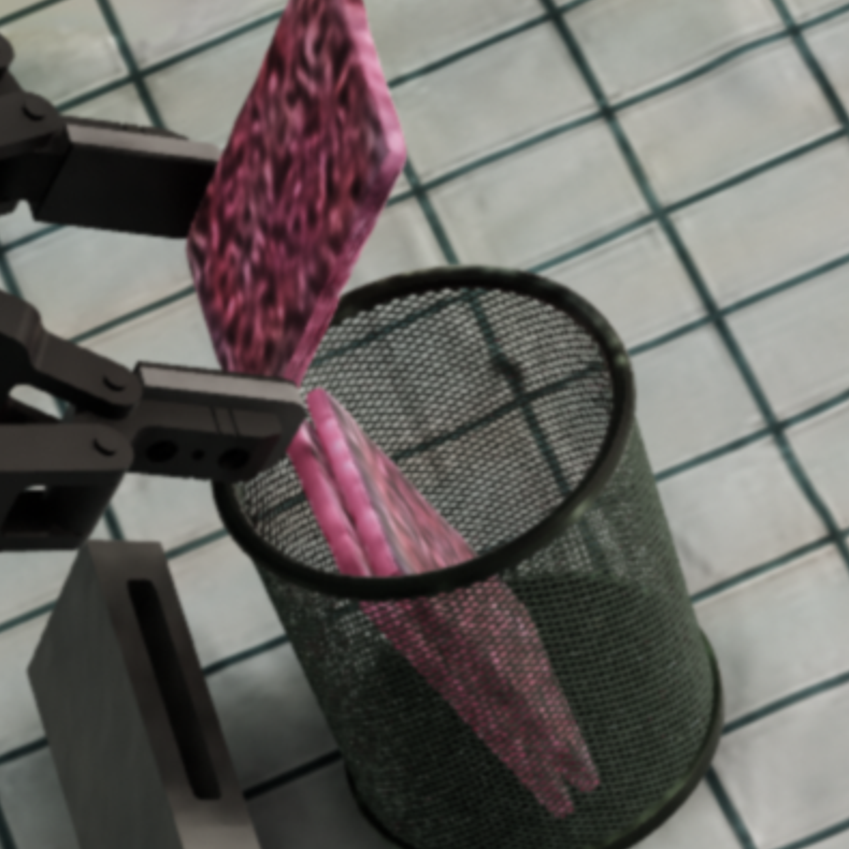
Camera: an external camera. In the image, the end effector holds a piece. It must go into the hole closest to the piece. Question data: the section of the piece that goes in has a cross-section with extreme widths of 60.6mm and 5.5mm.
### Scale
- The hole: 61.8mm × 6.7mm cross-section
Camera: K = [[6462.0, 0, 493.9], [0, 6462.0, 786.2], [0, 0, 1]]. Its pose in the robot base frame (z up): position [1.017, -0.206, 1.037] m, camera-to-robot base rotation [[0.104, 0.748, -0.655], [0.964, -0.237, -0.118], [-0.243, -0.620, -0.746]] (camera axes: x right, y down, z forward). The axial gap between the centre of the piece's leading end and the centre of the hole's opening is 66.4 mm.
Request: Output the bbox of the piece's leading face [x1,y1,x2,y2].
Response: [185, 253, 263, 455]
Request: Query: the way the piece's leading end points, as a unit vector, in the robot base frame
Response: [-0.01, -0.56, -0.83]
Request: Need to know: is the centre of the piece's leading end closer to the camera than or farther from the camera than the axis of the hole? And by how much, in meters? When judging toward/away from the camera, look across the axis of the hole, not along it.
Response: 0.0277 m farther
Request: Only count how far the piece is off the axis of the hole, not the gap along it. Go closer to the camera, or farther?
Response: Closer.
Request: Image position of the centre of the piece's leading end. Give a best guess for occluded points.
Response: (223, 353)
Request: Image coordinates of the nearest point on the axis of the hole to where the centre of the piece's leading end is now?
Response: (272, 473)
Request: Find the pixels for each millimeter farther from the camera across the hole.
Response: 3.3
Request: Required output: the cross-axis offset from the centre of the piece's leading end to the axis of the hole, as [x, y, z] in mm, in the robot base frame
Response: [32.8, 6.5, -4.4]
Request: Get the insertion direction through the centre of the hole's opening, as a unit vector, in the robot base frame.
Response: [0.00, -0.56, -0.83]
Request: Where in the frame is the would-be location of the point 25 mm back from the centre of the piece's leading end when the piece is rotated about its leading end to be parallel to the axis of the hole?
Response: (261, 268)
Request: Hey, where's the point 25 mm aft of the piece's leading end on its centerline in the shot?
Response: (260, 269)
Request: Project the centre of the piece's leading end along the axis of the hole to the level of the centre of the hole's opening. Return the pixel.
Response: (127, 569)
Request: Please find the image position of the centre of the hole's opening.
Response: (173, 688)
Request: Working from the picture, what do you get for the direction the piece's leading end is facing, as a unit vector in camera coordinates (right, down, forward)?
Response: [-0.33, 0.64, 0.69]
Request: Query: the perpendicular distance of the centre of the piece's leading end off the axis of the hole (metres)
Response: 0.0337
